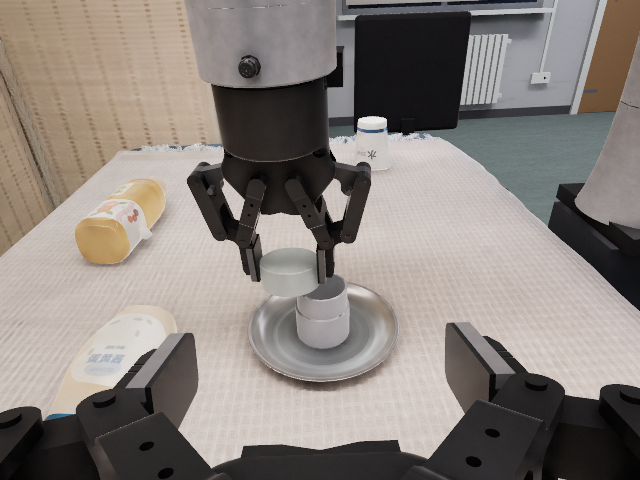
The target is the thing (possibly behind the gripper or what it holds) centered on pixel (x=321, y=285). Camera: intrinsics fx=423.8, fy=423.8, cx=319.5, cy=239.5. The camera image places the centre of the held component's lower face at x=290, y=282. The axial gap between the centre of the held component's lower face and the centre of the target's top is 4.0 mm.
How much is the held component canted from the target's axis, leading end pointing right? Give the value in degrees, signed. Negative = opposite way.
-1
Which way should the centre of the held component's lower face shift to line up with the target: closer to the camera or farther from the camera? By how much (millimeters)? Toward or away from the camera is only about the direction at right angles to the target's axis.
2 mm closer
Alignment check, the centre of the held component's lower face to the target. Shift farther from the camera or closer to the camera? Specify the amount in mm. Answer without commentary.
2 mm closer
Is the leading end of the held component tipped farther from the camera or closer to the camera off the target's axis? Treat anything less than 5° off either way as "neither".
Closer
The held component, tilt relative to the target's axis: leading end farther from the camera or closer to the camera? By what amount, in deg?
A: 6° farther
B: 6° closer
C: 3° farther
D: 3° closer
B
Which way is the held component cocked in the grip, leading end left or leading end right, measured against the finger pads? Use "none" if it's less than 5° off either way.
none
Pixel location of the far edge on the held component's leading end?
x=291, y=268
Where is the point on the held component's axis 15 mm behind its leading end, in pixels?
x=290, y=266
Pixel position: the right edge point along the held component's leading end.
x=320, y=280
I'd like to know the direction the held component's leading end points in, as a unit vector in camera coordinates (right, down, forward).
[0.02, 0.92, 0.40]
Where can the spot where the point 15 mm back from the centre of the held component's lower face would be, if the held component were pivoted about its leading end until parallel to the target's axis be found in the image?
x=289, y=267
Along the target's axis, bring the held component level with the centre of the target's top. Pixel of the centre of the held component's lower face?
x=291, y=285
